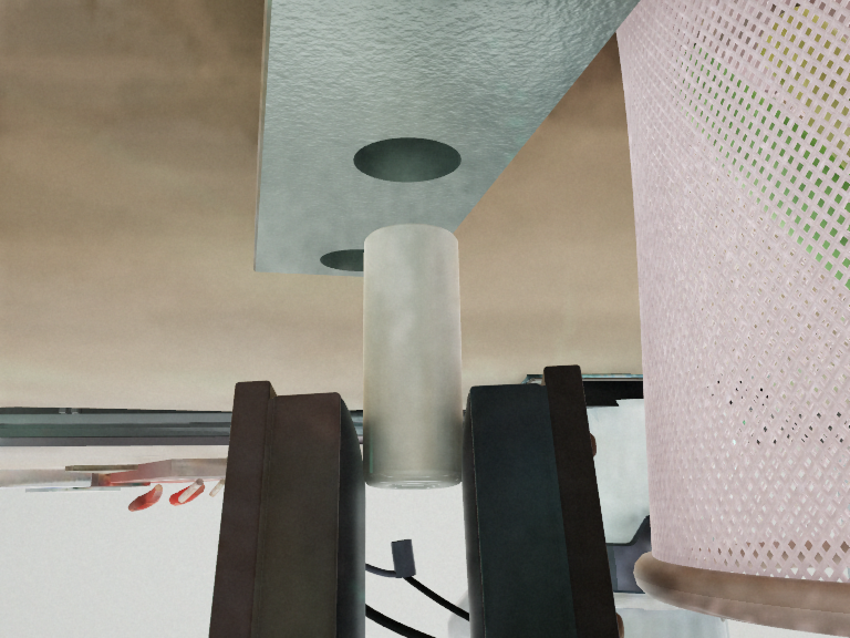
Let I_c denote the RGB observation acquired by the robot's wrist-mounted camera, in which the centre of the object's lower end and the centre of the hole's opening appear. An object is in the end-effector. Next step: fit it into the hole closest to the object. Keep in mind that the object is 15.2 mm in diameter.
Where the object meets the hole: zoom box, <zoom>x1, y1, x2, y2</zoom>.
<zoom>120, 60, 630, 570</zoom>
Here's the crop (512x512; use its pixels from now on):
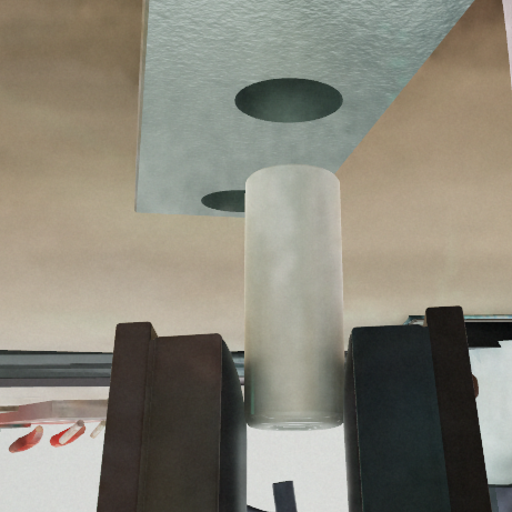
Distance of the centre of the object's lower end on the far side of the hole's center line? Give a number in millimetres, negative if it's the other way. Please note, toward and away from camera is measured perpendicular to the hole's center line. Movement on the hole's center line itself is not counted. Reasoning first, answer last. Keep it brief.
Leading end at (292, 182), hole at (288, 101)
Gap along the axis ≈ 13.3 mm
Pushed straight in, it lands at (291, 106)
Its miss has a component of 4.2 px away from the camera
Scale that way ≈ 2.49 px/mm
Offset = 4.2 / 2.49 = 1.7 mm
=> +1.7
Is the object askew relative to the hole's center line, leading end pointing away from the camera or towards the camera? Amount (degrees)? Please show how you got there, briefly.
If it were straight, the object would be seen about 72° from end-on
It's seen about 67° from end-on
Its tail end leans 72 - 67 = 5° towards the camera, so its leading end points away from the camera
=> away, 5°
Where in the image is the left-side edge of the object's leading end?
(245, 183)
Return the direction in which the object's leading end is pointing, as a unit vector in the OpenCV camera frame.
[-0.02, -0.95, 0.30]
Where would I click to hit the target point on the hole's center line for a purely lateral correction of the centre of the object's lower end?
(289, 179)
